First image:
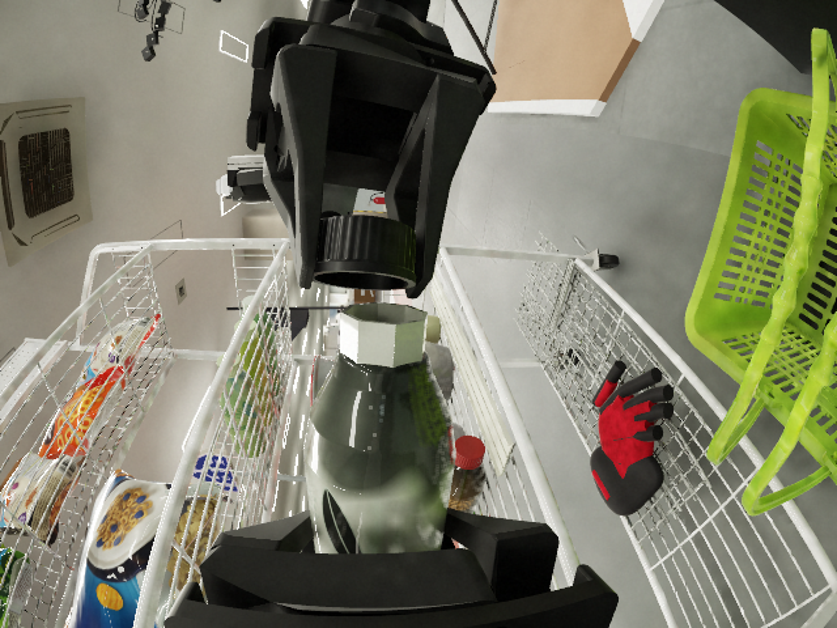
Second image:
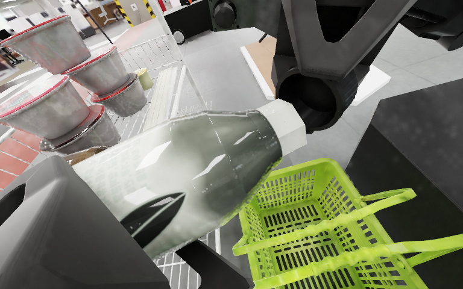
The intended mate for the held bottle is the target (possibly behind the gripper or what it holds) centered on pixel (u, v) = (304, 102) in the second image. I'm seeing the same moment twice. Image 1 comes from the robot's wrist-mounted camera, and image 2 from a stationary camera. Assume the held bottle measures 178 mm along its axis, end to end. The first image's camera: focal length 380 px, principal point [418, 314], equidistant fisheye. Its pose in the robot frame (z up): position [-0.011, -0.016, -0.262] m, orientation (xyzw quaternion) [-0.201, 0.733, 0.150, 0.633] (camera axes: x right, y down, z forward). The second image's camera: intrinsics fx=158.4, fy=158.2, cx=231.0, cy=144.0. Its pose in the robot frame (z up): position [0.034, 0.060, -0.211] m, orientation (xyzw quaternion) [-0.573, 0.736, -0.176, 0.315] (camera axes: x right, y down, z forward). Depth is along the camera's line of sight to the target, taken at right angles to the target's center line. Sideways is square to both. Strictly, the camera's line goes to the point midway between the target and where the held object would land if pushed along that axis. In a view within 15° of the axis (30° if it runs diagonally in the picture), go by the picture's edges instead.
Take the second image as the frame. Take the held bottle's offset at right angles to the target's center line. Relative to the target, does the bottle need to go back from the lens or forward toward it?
Forward toward the lens, 7.6 mm.
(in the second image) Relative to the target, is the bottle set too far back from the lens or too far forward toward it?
Too far back from the lens, 7.6 mm.
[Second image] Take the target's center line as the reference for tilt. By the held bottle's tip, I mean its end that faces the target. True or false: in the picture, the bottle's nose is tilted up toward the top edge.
False
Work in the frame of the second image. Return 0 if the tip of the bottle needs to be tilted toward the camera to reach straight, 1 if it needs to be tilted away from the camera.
1
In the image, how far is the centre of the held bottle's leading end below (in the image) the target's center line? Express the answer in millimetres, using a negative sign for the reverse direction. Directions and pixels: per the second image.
2.3
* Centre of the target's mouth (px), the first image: [361, 281]
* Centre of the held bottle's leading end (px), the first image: [385, 311]
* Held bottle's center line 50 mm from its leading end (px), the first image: [379, 450]
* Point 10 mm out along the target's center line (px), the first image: [359, 314]
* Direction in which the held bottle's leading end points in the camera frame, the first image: [0.07, -0.97, -0.25]
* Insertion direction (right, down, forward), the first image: [0.04, -1.00, 0.09]
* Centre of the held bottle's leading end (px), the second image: [288, 123]
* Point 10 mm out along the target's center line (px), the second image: [291, 114]
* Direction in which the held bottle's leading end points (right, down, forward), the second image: [0.89, -0.45, 0.06]
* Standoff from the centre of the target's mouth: 8.5 mm
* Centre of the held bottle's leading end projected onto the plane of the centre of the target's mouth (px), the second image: [299, 114]
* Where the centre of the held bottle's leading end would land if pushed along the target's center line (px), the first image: [386, 283]
